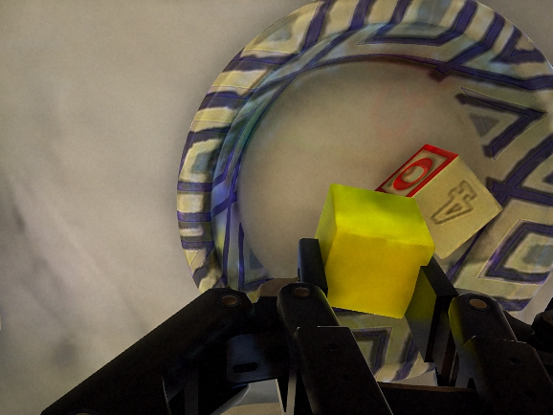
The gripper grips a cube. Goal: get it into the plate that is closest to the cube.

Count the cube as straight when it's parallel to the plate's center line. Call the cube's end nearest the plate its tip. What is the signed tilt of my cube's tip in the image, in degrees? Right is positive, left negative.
7°

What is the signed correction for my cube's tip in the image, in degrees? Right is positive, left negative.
-7°

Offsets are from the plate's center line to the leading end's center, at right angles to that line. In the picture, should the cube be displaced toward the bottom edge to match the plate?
No

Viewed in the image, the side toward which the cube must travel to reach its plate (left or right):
Right

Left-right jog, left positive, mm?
-9.8 mm

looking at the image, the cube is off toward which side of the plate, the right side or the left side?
the left side

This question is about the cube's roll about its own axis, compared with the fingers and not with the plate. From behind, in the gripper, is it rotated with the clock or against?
with

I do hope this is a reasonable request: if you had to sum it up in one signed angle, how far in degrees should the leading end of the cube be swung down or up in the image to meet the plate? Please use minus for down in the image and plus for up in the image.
-16°

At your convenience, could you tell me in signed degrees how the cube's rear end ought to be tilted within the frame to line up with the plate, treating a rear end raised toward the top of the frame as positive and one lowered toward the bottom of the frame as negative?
+16°
